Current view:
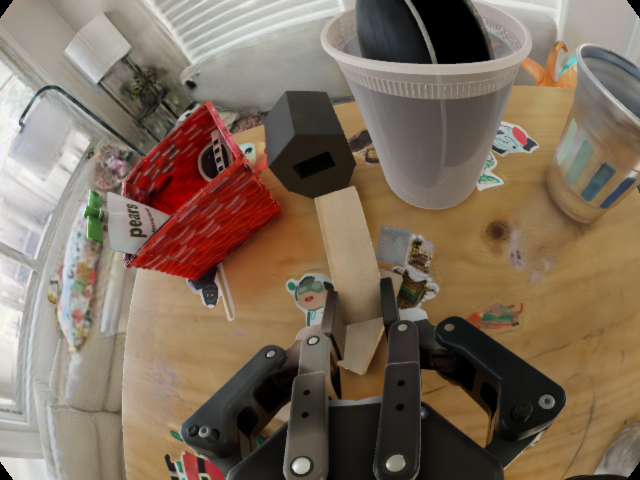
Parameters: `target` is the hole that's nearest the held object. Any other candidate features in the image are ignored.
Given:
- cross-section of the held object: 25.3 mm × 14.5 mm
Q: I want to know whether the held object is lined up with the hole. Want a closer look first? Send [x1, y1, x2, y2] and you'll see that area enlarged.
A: [180, 90, 470, 380]
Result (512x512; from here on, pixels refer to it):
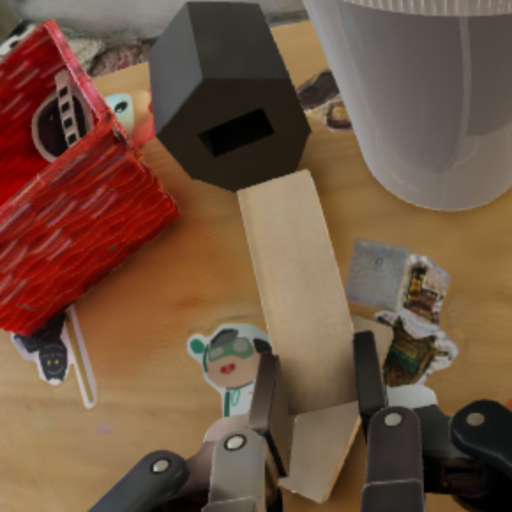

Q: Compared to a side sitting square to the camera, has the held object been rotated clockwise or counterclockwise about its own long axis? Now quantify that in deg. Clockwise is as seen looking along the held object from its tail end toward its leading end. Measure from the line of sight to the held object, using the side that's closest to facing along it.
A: Counterclockwise, 7.4°

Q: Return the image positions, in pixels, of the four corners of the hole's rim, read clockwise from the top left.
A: (196, 134), (262, 107), (275, 133), (213, 158)

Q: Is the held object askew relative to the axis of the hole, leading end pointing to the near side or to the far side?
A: Near side

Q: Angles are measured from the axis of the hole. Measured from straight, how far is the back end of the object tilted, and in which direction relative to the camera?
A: 11.5°, away from the camera

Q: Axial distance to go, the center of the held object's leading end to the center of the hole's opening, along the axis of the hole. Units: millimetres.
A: 31.6 mm

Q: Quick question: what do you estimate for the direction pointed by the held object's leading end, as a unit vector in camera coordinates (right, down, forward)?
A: [-0.20, -0.94, 0.28]

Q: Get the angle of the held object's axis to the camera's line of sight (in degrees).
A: 65.6°

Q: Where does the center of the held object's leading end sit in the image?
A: (276, 187)

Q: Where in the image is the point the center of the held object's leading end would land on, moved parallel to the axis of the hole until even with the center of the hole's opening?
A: (258, 124)

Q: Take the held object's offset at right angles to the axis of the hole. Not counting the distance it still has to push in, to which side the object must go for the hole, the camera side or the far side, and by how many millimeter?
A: To the far side, 2.2 mm.

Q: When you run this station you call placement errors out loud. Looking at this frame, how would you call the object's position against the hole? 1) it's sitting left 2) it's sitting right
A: 2

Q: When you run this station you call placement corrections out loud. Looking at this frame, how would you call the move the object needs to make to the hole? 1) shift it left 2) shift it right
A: 1
